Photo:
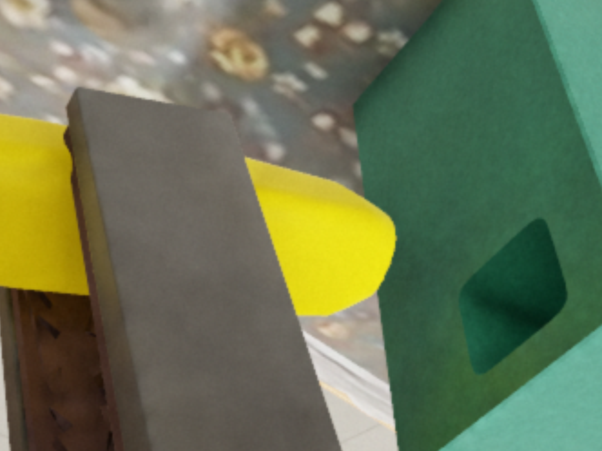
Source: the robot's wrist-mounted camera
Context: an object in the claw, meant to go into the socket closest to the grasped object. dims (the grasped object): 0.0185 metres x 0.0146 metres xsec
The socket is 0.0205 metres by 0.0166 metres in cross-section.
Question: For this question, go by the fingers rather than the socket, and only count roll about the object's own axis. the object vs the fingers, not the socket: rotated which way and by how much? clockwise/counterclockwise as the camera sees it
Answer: counterclockwise, 27°
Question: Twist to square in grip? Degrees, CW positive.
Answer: +27°
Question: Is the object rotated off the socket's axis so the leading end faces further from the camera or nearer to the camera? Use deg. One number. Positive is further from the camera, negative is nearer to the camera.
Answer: 10
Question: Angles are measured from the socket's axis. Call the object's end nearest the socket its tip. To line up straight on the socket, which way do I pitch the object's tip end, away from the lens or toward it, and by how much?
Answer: Toward the lens, 10°
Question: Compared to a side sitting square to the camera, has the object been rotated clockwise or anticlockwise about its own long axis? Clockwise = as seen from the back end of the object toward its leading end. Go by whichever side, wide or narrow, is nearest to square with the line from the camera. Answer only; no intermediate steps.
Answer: Clockwise
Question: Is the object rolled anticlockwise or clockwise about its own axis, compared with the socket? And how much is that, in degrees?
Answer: 25° anticlockwise
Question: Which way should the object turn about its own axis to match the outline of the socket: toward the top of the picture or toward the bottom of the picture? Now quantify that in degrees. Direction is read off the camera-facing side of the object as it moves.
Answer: 25° down
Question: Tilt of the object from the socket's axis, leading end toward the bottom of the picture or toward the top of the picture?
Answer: Up
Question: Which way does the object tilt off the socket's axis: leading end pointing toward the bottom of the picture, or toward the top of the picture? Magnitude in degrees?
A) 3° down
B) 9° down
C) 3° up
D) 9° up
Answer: D
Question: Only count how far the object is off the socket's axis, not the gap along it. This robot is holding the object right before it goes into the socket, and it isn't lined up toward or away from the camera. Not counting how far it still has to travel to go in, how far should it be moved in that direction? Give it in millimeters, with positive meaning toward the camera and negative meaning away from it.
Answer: +8 mm
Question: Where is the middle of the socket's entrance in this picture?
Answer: [508, 296]
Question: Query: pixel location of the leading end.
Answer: [369, 253]
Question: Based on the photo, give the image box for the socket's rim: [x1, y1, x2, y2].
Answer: [455, 209, 571, 382]
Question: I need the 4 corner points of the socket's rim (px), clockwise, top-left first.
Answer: [455, 290], [543, 209], [571, 303], [474, 382]
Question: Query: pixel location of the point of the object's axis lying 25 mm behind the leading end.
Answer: [216, 230]
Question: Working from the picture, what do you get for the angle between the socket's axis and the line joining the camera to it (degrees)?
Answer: 54
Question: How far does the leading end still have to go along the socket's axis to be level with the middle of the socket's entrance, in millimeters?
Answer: 19 mm
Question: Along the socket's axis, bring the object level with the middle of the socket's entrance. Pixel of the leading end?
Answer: [474, 290]
